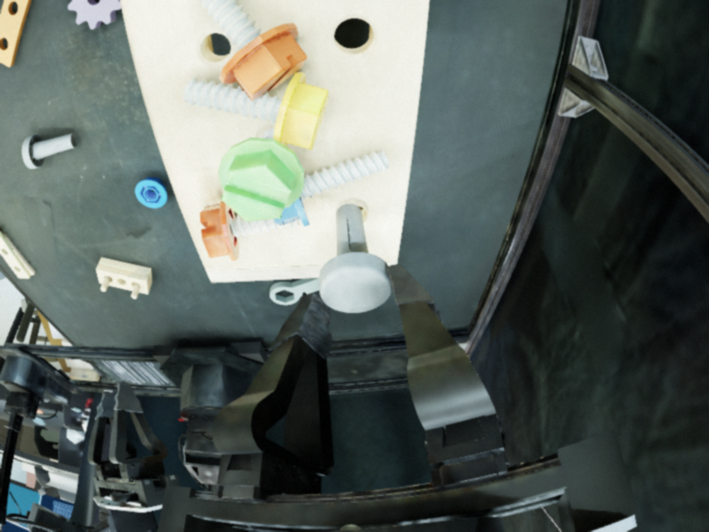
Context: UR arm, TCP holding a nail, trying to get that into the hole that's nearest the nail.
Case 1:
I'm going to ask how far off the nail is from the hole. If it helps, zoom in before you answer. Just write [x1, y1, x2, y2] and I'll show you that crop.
[300, 190, 420, 310]
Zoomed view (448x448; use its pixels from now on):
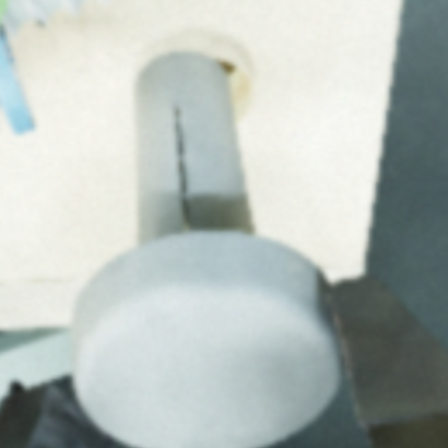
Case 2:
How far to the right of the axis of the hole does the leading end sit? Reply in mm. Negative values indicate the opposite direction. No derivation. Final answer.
-3
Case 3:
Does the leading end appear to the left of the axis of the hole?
yes
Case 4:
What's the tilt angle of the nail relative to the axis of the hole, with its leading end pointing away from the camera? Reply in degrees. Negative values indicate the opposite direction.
1
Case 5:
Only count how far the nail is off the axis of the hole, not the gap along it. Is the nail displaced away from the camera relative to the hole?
No
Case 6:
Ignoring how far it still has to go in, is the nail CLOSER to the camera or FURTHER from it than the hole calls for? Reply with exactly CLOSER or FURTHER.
CLOSER
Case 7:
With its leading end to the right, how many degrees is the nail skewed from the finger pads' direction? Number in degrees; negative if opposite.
-1
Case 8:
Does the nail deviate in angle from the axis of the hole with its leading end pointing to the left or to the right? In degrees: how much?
0°
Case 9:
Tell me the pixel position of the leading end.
(181, 86)
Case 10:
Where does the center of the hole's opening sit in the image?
(201, 98)
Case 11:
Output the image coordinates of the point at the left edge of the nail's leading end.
(133, 92)
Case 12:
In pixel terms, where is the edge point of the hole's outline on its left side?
(149, 104)
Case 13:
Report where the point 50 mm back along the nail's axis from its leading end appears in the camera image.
(207, 352)
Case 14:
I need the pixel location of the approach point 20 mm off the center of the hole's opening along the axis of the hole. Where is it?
(212, 193)
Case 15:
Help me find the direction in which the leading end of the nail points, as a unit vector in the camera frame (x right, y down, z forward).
[-0.07, -0.74, 0.67]
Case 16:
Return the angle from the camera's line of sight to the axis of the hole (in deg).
41°
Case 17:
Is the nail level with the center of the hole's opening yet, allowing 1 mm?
yes
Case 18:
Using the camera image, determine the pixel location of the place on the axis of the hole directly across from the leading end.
(201, 101)
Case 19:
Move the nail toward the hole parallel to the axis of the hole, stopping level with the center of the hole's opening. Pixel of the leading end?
(181, 83)
